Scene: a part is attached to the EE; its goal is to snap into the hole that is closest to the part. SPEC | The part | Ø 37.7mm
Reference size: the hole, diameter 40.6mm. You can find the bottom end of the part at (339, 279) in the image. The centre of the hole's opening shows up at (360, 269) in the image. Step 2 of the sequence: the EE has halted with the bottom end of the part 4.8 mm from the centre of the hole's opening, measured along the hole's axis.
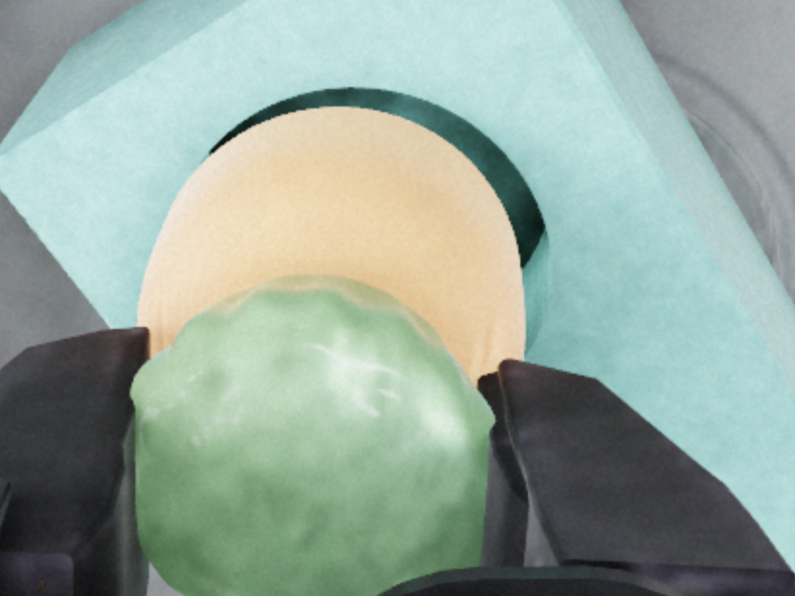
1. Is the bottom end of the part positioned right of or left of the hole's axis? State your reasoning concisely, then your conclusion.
Leading end at (339, 279), hole at (360, 269)
Gap along the axis ≈ 4.8 mm
Pushed straight in, it lands at (345, 258)
Its miss has a component of 17.6 px left
Scale that way ≈ 9.47 px/mm
Offset = 17.6 / 9.47 = 1.9 mm
So: left

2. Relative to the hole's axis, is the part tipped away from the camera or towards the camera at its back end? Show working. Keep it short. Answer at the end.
If it were straight, the part would be seen about 29° from end-on
It's seen about 25° from end-on
Its back end leans 29 - 25 = 4° towards the camera, so its leading end points away from the camera
So: towards

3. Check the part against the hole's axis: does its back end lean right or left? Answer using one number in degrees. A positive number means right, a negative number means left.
2

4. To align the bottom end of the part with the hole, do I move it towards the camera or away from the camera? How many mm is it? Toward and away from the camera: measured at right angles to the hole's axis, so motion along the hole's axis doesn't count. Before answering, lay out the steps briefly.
Leading end at (339, 279), hole at (360, 269)
Gap along the axis ≈ 4.8 mm
Pushed straight in, it lands at (345, 258)
Its miss has a component of 7.9 px towards the camera
Scale that way ≈ 8.38 px/mm
Offset = 7.9 / 8.38 = 0.9 mm
So: away, 0.9 mm

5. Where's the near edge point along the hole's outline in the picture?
(401, 92)

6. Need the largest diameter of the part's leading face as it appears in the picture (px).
364 px

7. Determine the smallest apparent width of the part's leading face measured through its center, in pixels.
327 px

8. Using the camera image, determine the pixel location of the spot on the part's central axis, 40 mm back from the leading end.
(304, 489)

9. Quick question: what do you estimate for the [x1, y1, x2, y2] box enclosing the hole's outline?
[171, 88, 551, 428]

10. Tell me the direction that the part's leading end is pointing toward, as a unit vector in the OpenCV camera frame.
[0.09, -0.48, 0.87]

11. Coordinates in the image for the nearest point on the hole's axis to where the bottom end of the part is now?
(355, 291)

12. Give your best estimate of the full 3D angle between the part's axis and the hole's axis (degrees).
4°
